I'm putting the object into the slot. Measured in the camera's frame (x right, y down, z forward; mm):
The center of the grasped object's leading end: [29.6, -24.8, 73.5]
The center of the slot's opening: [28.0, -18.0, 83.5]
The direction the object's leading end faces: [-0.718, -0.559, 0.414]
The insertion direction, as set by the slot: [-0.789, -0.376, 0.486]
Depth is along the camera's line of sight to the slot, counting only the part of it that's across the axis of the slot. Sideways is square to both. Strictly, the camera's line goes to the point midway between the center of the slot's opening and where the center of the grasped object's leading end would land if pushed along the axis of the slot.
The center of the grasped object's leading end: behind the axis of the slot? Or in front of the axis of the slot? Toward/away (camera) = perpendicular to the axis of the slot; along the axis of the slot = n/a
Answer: In front
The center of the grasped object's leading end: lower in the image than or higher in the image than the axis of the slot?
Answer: Higher
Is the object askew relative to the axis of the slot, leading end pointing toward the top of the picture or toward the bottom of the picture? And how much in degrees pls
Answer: Up, 12°
